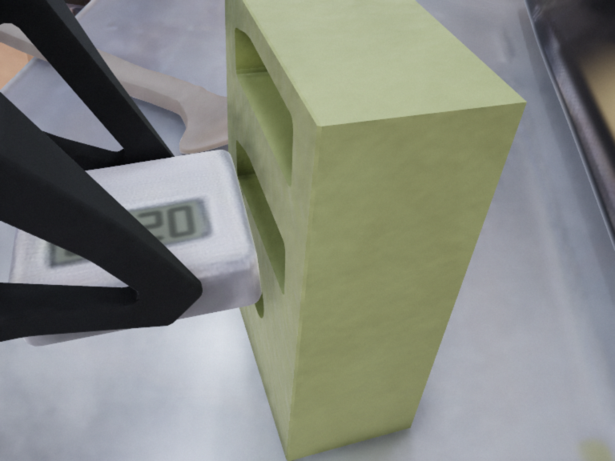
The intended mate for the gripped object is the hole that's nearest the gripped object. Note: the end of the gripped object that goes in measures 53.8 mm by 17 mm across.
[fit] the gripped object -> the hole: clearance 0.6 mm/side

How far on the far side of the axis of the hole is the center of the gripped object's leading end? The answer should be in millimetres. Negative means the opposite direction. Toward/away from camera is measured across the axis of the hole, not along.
-1
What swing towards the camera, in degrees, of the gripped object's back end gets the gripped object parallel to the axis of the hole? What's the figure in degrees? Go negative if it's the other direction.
+7
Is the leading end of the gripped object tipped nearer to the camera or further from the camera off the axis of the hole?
Nearer
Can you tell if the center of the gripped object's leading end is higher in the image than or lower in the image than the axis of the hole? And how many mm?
Lower, 2 mm
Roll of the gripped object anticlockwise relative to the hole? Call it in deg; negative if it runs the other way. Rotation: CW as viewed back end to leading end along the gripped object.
0
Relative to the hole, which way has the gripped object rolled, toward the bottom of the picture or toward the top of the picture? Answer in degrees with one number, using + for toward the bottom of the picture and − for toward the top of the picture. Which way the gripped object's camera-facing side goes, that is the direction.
0
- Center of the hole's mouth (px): [258, 205]
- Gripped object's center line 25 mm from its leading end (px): [154, 229]
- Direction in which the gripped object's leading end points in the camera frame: [0.97, -0.18, 0.15]
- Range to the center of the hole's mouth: 17.2 cm
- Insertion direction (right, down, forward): [0.95, -0.16, 0.27]
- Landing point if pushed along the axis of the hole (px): [259, 211]
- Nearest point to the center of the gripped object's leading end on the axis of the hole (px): [243, 208]
